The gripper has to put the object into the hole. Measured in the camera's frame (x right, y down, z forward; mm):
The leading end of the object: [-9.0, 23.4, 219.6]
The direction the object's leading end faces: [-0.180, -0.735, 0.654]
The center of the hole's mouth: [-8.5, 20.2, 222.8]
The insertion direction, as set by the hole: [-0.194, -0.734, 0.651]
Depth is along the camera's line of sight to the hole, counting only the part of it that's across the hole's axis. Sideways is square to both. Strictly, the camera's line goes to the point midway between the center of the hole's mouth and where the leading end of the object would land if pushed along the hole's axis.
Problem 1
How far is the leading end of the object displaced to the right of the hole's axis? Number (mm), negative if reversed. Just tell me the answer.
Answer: -1.3
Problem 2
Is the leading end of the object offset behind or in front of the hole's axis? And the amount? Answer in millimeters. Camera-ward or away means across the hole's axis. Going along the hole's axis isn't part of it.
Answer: in front, 0.4 mm
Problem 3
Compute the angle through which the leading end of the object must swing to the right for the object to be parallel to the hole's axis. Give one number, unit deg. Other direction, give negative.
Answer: -1
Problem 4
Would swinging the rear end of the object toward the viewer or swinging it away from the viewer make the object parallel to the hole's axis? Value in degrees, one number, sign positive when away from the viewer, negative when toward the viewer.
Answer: 0
